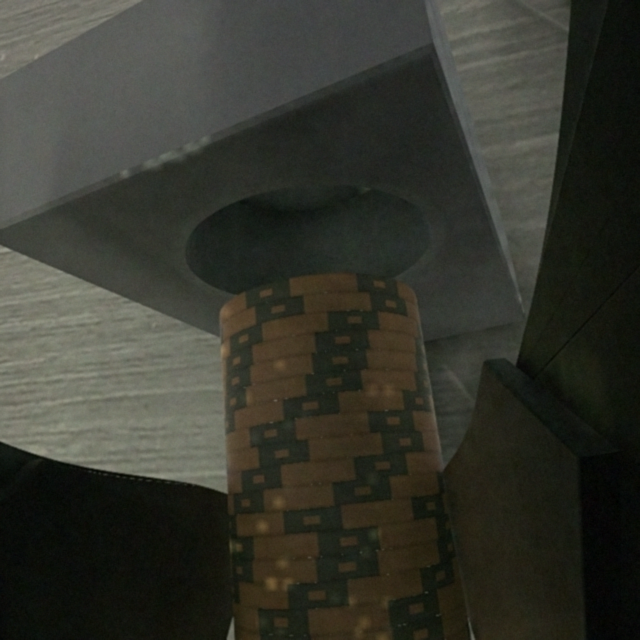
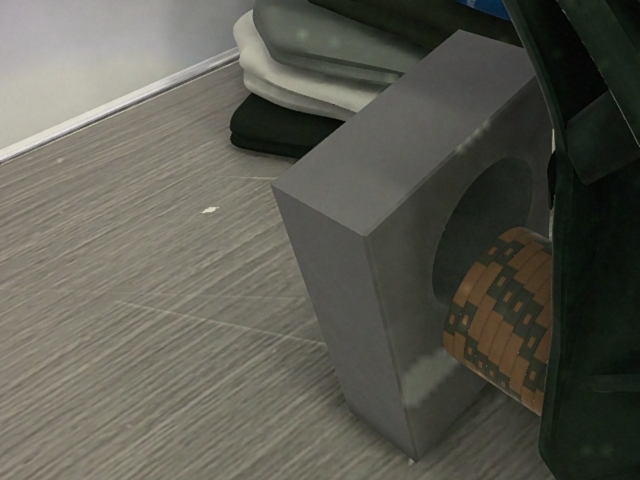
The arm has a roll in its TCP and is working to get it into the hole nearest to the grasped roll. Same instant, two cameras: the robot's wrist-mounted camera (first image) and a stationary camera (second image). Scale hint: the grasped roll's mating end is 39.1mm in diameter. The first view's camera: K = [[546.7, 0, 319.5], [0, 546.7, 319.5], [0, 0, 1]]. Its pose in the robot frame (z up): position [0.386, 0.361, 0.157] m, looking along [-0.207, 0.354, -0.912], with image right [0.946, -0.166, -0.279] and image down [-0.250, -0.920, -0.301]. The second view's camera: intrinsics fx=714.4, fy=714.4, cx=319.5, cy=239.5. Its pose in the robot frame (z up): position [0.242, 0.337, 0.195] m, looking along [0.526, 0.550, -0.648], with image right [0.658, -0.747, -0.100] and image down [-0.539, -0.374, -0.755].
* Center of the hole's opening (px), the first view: (309, 254)
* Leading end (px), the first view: (318, 310)
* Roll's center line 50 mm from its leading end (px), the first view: (345, 583)
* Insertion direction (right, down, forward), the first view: [-0.09, -0.94, 0.34]
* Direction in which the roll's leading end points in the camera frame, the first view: [-0.10, -0.95, 0.30]
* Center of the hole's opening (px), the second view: (485, 234)
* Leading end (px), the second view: (489, 292)
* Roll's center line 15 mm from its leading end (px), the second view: (538, 321)
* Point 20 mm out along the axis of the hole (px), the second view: (554, 268)
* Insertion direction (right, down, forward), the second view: [-0.69, -0.41, 0.59]
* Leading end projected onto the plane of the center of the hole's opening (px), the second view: (474, 284)
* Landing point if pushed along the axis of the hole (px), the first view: (316, 289)
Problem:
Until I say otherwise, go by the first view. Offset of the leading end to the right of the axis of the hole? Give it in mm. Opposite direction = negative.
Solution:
0.6
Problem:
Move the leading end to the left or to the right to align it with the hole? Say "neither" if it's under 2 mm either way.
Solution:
neither
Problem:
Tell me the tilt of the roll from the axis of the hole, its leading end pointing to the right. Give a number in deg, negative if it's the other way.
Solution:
0
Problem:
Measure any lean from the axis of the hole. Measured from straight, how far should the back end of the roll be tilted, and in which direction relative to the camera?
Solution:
2°, toward the camera
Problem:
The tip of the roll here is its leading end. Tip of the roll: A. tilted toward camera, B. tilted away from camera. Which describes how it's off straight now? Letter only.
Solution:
A
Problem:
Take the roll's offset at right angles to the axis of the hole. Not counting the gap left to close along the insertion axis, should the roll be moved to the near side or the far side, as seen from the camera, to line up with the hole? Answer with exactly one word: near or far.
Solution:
near
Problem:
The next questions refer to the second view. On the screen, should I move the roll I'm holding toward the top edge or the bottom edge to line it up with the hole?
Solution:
top
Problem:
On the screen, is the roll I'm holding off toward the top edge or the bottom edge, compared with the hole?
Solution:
bottom
